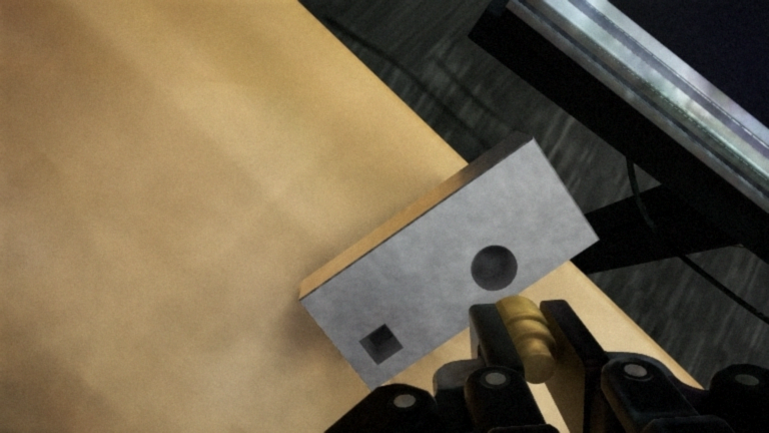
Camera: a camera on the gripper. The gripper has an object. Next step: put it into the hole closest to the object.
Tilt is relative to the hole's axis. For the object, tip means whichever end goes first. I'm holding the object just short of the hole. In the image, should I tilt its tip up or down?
Down
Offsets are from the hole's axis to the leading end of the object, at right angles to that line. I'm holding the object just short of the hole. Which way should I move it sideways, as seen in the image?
Right.
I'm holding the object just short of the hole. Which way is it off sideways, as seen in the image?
Left.
